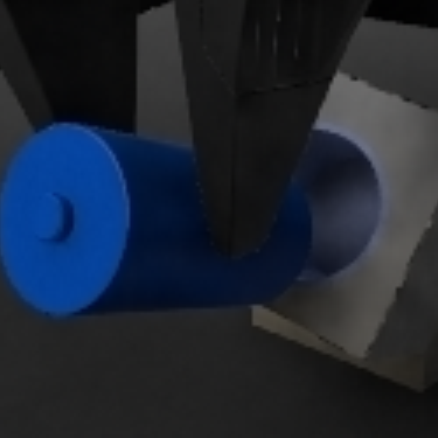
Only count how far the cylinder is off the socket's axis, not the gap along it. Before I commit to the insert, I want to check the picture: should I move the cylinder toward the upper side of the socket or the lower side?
Move it toward the upper side in the picture.

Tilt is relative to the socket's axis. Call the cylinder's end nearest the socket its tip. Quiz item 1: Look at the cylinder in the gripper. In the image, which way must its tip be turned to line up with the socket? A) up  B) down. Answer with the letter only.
B

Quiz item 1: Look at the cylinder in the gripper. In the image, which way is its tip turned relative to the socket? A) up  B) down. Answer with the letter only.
A

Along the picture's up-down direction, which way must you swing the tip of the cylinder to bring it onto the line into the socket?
Downward

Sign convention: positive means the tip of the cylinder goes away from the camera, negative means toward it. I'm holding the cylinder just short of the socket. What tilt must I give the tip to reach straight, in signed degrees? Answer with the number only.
8

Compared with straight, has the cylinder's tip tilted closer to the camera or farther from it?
Closer to the camera.

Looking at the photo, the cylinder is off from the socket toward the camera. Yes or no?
No

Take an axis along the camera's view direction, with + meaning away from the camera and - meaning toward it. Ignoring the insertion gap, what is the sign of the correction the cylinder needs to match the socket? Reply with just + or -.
-

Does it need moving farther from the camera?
No.
